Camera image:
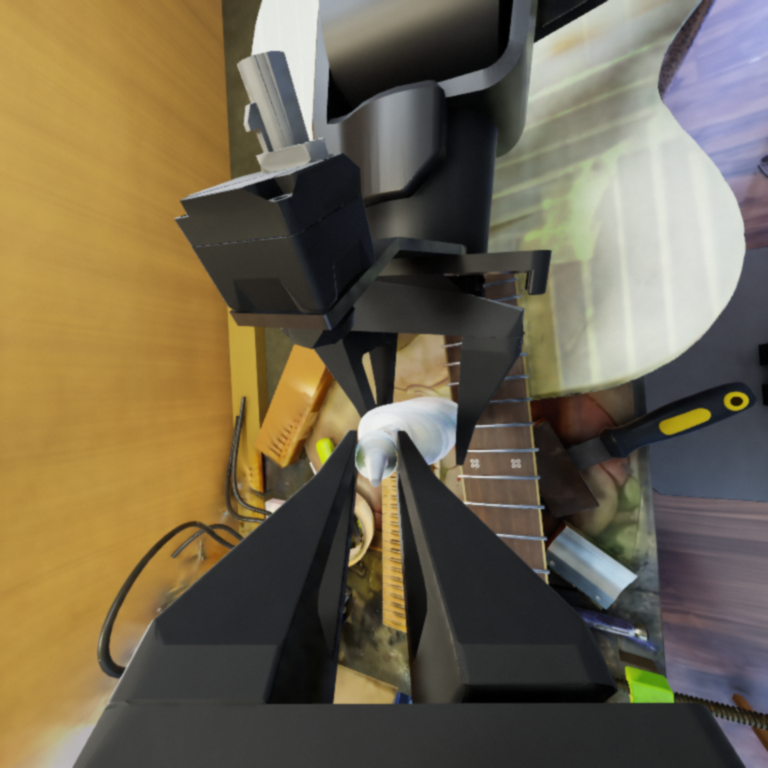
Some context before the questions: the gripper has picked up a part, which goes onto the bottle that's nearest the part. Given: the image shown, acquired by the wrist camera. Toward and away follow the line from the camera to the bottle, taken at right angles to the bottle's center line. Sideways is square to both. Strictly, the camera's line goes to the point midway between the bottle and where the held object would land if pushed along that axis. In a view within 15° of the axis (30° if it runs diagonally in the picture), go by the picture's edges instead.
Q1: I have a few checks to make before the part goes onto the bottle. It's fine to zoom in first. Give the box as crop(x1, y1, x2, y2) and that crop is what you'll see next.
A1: crop(300, 370, 450, 520)
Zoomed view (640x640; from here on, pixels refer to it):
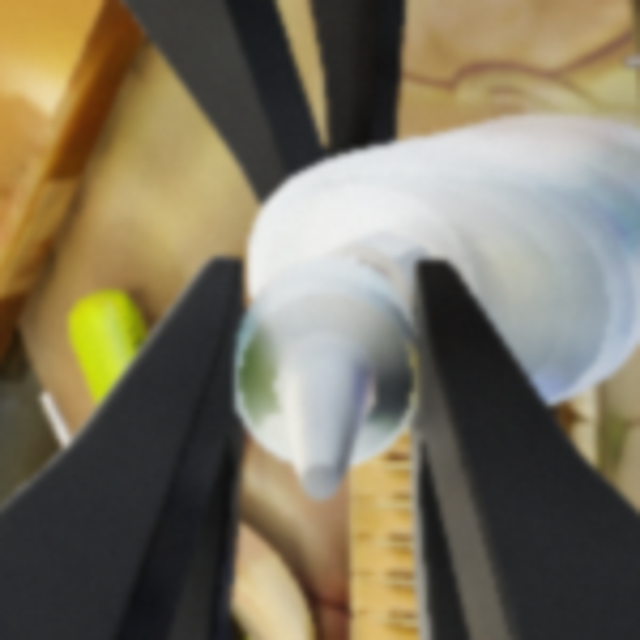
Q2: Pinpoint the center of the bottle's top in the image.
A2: (357, 305)
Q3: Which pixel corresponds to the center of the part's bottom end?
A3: (328, 345)
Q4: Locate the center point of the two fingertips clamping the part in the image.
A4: (328, 308)
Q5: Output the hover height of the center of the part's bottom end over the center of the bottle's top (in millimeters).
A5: 6 mm
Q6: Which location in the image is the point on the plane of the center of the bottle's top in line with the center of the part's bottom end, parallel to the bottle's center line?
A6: (354, 331)
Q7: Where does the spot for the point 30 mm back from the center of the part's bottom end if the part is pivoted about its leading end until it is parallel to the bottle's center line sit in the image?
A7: (145, 439)
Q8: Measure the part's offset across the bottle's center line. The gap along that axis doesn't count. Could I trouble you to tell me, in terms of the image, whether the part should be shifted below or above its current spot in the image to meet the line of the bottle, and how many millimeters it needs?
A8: Above, 2 mm
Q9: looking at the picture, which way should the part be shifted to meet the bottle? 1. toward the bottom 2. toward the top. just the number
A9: 2
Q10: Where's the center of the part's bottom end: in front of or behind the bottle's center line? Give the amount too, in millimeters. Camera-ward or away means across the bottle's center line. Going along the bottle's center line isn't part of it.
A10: behind, 1 mm
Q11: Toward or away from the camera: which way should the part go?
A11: Toward the camera
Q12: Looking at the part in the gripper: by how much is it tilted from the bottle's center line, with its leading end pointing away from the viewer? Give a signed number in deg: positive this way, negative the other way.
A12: +22
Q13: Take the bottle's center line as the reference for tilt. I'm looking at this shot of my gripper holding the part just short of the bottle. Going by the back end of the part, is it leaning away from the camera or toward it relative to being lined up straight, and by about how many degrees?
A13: Toward the camera, 22°
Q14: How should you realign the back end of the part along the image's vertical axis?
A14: Tilt it up
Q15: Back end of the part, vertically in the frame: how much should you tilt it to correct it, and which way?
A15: 12°, up
